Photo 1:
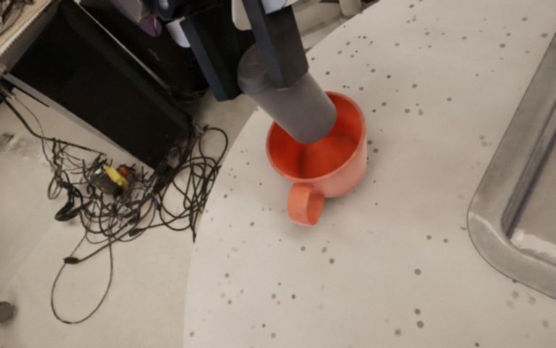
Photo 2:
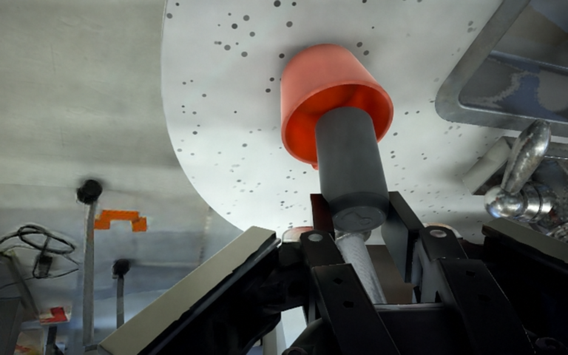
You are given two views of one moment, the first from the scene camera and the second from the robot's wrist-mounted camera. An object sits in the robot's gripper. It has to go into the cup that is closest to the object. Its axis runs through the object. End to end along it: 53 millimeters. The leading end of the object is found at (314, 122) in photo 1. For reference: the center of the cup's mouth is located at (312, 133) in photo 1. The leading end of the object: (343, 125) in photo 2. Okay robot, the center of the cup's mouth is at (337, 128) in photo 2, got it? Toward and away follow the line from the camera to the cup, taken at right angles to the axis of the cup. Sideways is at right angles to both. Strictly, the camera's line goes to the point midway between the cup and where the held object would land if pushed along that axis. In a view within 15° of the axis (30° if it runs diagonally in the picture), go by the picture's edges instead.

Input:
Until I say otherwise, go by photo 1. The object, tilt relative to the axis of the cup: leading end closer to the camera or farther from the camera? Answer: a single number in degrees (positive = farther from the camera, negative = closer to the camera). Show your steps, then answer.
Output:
Leading end at (314, 122)
50 mm back along its center line: (261, 64)
If it were straight, that would be at (277, 58)
The difference has a component of 5.2 px farther from the camera
At about 1.55 px/mm, that's 5.2 / 1.55 = 3.4 mm
Its back end leans asin(3.4 / 50) = 4° that way, so its leading end points closer to the camera
=> -4

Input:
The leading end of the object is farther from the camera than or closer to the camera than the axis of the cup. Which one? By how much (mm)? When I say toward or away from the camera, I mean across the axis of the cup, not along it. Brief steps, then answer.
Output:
Photo 1: leading end at (314, 122), cup at (312, 133)
Photo 2: leading end at (343, 125), cup at (337, 128)
Let g be the gap along the axis, d the offset away from photo 1's camera, and s the offset to the right in photo 1
s ≈ 4.1 mm
In photo 1 it looks 4.5 mm out along the axis: 0.6 g + 0.8 d - 0.01 s = 4.5
In photo 2 it looks -0.5 mm out along the axis: 0.74 g - 0.64 d - 0.22 s = -0.5
Solving: g = 3.3 mm, d = 3.2 mm
=> 3.2 mm farther

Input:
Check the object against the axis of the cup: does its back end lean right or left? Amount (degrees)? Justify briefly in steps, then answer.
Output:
Leading end at (314, 122)
50 mm back along its center line: (261, 64)
If it were straight, that would be at (277, 58)
The difference has a component of 16.6 px left
At about 2.38 px/mm, that's 16.6 / 2.38 = 7.0 mm
Its back end leans asin(7.0 / 50) = 8° that way, so its leading end points right
=> 8 degrees left
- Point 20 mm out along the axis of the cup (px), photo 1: (299, 113)
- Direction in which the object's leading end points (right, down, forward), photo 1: [0.54, 0.39, 0.75]
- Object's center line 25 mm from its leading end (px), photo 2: (349, 165)
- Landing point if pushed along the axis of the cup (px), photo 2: (341, 120)
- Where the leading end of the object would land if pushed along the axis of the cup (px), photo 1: (316, 126)

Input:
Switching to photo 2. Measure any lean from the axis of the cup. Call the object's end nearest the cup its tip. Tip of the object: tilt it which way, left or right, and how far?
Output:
9° to the left
